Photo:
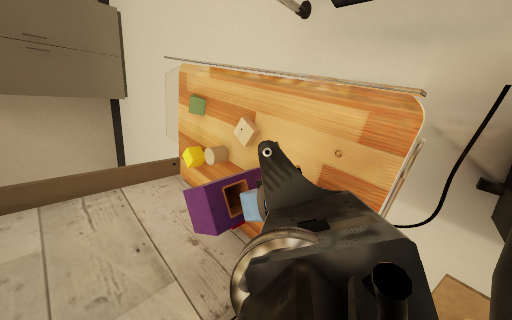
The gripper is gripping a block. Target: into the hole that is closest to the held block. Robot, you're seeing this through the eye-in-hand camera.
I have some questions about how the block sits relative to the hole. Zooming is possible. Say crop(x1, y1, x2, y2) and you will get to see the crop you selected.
crop(210, 160, 310, 260)
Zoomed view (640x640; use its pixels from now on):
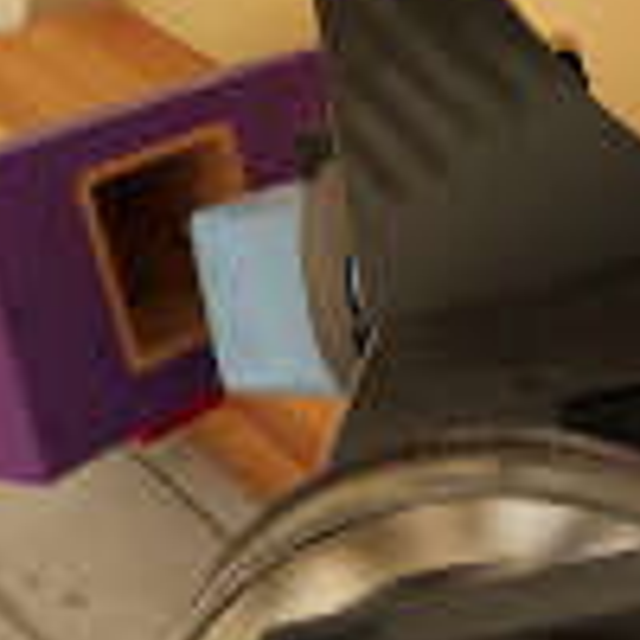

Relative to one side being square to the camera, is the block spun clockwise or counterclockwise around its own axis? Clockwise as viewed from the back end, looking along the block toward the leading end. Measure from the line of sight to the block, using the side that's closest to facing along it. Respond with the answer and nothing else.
Counterclockwise

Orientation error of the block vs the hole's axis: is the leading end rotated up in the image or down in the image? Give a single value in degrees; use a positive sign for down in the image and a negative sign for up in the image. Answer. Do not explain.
0
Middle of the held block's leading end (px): [261, 281]
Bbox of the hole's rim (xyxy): [88, 134, 267, 359]
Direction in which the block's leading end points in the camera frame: [-0.72, 0.20, 0.66]
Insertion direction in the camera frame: [-0.68, 0.20, 0.71]
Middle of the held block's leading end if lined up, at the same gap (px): [250, 234]
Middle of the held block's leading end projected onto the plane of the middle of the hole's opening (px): [192, 285]
